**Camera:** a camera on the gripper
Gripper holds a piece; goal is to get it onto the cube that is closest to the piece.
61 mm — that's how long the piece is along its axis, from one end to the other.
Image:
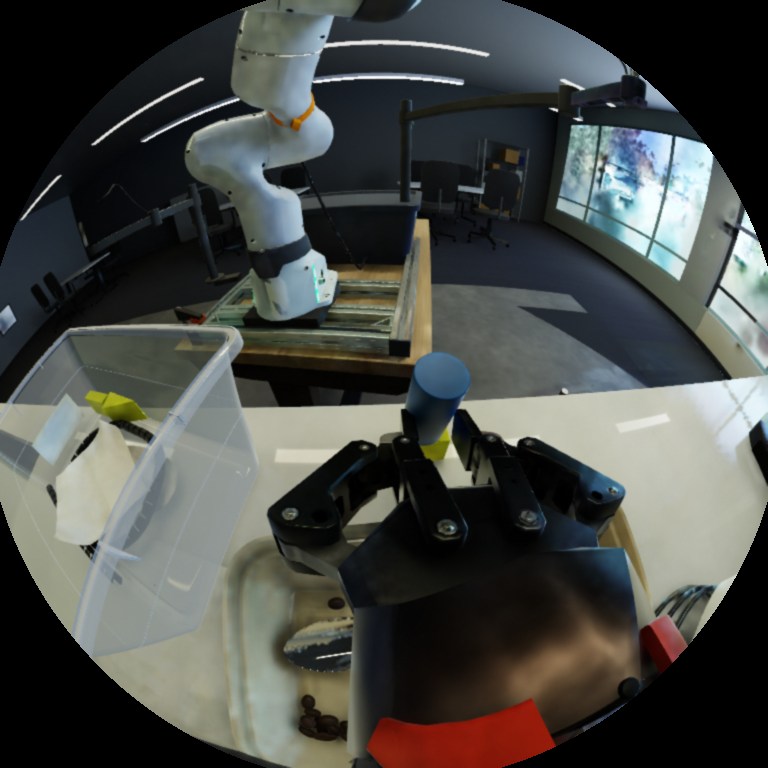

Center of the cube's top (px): (427, 426)
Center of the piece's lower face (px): (422, 425)
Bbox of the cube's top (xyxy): [405, 409, 451, 445]
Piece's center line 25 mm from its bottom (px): (430, 408)
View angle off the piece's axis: 27°
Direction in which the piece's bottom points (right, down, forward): [-0.06, 0.55, 0.83]
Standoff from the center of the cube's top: 5.9 mm
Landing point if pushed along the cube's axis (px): (421, 430)
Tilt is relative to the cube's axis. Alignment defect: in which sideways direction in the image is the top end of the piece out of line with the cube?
Right
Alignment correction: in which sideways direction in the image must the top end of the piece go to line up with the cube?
Left
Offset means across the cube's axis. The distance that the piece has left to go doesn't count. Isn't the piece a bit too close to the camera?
Yes
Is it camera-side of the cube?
Yes.
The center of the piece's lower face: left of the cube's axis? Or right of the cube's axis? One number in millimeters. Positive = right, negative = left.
-3.6
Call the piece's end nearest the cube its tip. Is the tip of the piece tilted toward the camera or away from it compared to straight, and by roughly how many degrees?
Away from the camera, 9°
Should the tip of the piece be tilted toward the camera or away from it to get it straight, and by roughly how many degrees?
Toward the camera, 9°
